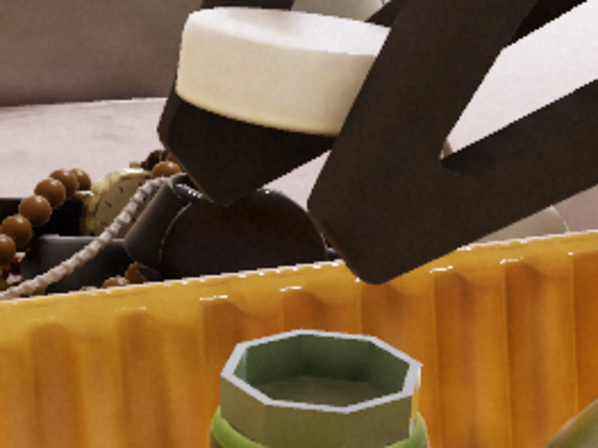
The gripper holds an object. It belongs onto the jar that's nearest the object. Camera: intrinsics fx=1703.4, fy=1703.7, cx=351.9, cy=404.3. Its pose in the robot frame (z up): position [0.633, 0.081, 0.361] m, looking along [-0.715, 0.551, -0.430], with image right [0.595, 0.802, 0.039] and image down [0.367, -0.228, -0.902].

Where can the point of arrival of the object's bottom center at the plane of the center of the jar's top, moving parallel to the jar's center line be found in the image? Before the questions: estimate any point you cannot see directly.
(299, 366)
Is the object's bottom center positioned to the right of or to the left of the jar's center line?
Left
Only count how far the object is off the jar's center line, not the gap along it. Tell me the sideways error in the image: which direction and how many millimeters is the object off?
Left, 3.0 mm
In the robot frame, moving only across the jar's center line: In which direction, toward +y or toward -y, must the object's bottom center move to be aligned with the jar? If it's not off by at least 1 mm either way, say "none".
+y
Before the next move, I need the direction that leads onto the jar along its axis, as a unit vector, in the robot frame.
[0.00, 0.00, -1.00]
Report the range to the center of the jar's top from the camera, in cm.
22.1 cm
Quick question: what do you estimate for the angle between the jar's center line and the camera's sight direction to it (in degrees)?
66
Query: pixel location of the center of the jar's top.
(322, 367)
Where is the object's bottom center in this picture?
(307, 109)
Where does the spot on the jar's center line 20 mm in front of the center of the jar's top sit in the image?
(327, 221)
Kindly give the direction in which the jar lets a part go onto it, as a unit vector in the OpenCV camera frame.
[-0.04, 0.90, 0.43]
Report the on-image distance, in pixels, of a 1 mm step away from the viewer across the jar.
3.2
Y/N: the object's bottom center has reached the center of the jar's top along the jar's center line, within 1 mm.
No
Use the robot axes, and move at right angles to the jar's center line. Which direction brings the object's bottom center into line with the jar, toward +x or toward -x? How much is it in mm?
1.9 mm +x
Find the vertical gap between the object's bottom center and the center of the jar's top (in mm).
34.2
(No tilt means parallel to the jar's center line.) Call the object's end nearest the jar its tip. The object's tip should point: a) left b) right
b
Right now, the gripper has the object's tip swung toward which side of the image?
Left
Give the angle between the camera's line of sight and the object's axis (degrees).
79
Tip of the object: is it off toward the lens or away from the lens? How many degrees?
Toward the lens, 4°
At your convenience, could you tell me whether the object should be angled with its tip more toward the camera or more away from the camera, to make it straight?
Away
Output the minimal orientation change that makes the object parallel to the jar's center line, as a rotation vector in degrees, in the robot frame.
[7, 0, 0]
